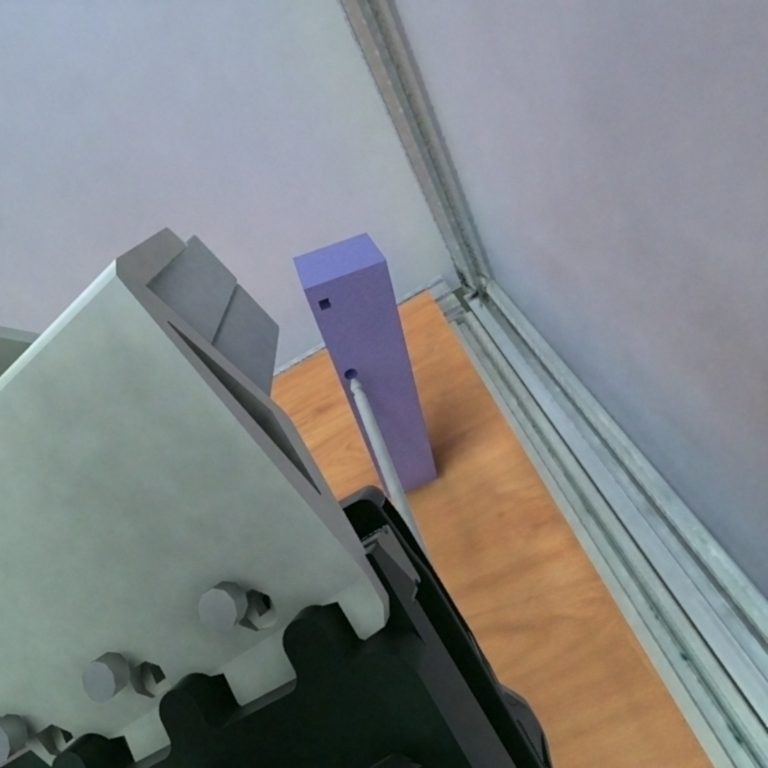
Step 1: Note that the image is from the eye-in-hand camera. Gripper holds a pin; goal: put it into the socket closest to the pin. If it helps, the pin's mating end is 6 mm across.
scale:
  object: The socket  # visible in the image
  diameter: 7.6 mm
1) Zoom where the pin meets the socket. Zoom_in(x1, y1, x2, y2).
zoom_in(300, 320, 400, 420)
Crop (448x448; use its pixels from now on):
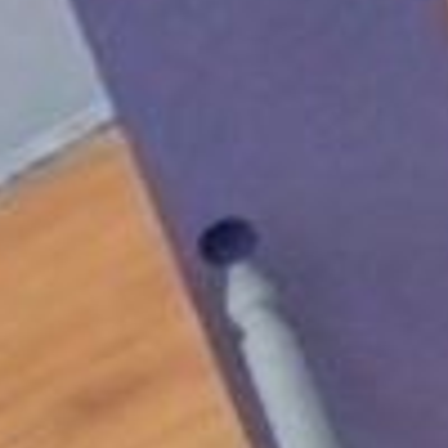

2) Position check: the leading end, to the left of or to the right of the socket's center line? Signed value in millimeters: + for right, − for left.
0.2

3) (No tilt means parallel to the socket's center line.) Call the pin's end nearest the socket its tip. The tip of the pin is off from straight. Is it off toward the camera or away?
toward

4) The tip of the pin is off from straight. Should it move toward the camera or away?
away

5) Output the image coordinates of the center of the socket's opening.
[227, 242]

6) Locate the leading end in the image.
[239, 267]

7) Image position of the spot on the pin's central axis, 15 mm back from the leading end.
[275, 361]

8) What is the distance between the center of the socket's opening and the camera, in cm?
23.5 cm

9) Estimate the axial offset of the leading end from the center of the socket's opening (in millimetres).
4.9

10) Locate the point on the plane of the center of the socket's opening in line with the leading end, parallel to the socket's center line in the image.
[229, 242]

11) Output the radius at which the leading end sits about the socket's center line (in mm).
0.2
